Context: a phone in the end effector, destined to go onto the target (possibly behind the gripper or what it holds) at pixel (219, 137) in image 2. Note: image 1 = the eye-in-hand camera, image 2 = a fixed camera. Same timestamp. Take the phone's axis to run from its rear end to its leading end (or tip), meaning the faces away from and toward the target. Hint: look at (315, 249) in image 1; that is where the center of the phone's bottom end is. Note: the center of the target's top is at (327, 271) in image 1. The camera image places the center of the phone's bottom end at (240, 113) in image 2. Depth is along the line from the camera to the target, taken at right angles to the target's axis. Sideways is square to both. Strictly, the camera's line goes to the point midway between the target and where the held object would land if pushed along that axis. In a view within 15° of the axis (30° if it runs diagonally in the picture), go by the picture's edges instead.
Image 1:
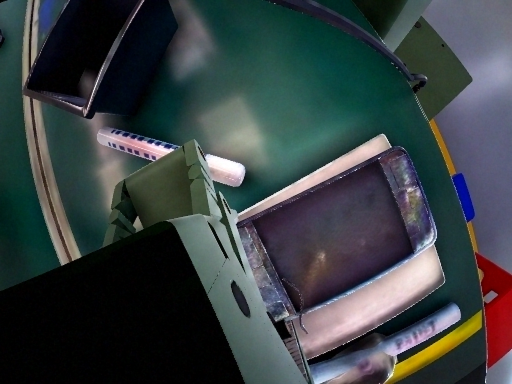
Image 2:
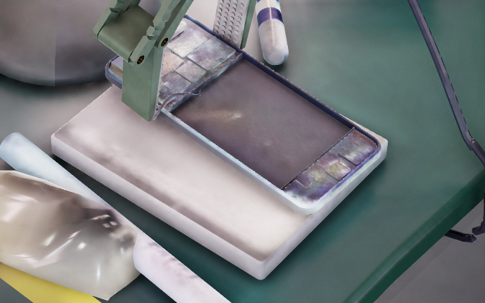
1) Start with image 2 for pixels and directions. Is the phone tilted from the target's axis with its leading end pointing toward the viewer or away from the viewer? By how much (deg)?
Away, 2 deg

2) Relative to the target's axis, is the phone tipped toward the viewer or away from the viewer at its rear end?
Toward

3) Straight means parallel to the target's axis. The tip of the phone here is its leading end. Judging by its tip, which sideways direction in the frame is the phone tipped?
Left

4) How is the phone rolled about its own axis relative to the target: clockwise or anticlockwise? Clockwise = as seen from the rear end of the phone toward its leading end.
Clockwise

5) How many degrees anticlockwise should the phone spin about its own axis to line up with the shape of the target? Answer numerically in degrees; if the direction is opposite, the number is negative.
3

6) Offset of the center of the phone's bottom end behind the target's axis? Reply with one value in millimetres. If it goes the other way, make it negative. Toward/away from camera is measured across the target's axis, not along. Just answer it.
16.1
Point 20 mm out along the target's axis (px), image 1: (332, 282)
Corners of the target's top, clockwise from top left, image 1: (182, 244), (384, 132), (446, 282), (267, 375)
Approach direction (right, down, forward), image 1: [0.12, -0.02, 0.99]
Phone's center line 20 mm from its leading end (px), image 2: (242, 90)
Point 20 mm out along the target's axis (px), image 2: (220, 114)
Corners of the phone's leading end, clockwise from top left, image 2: (98, 75), (180, 16), (386, 152), (307, 221)
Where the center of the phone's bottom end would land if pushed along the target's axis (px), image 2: (240, 119)
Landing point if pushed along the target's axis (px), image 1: (314, 247)

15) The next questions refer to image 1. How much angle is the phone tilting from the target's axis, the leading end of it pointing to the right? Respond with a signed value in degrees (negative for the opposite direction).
-3

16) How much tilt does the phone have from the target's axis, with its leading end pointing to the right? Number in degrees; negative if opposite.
-3
